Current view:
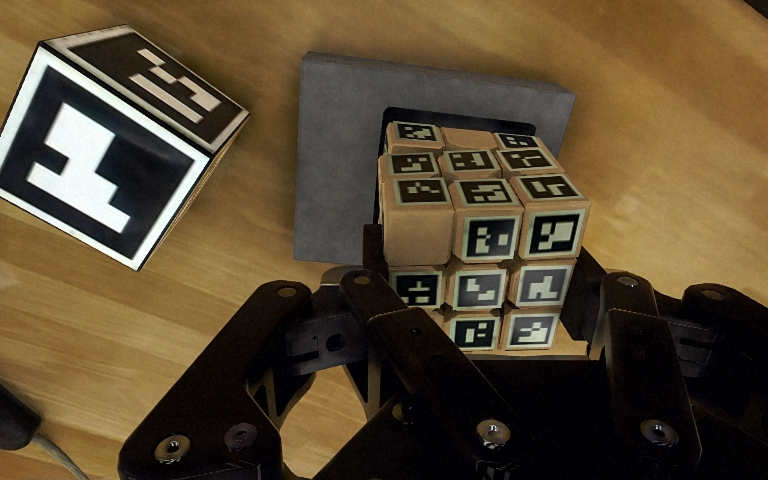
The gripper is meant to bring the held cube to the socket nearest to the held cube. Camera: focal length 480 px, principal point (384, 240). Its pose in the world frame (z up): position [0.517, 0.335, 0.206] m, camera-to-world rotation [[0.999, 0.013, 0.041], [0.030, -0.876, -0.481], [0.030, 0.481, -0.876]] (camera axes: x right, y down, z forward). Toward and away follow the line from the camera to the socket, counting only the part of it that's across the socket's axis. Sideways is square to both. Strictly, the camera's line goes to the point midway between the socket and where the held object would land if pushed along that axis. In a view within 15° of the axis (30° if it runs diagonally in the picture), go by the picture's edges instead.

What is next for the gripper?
Tilt the held cube's rear end 3° right and 6° toward the camera, pivoting on its leading end. Then slide it straight in.
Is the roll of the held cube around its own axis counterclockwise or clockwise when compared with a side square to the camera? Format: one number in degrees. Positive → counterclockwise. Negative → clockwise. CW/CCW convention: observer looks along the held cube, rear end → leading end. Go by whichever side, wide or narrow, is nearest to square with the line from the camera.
-23
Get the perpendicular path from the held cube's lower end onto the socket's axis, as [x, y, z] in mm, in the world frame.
[0.2, -0.9, 0.0]
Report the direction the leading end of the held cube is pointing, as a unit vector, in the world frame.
[0.01, 0.11, -0.99]
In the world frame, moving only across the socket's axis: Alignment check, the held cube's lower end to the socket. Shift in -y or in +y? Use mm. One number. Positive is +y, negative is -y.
-0.9
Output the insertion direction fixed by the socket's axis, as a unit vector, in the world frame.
[0.00, 0.00, -1.00]
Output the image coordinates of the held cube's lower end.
(451, 195)
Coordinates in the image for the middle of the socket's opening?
(448, 187)
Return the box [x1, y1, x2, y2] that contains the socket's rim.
[366, 105, 539, 257]
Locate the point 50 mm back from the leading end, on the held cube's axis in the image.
(472, 276)
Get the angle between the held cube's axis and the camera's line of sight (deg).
31°
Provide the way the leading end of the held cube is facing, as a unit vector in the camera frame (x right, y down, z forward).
[-0.01, -0.58, 0.82]
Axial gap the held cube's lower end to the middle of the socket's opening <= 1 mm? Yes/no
No
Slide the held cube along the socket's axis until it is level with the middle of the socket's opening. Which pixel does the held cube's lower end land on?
(447, 185)
